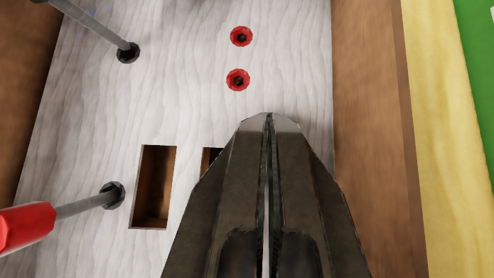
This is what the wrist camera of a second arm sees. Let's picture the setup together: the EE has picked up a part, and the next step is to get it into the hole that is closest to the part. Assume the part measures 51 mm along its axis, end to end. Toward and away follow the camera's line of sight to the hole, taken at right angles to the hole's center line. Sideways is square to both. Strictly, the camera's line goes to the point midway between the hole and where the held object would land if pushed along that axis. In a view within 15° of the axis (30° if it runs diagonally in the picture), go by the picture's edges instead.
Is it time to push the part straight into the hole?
No. Shift the part 1.6 mm toward the bottom of the picture. Then guide it straight in.

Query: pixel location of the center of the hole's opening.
x=128, y=52

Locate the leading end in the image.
x=128, y=48

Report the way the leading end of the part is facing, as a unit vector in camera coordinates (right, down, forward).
[-0.01, 0.20, 0.98]

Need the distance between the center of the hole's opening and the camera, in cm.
11.5 cm

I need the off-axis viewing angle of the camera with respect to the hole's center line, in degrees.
38

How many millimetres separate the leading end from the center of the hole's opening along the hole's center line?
1.0 mm

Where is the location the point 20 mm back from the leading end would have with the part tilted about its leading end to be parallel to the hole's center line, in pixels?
x=93, y=23

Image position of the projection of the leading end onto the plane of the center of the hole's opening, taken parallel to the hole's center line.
x=130, y=49
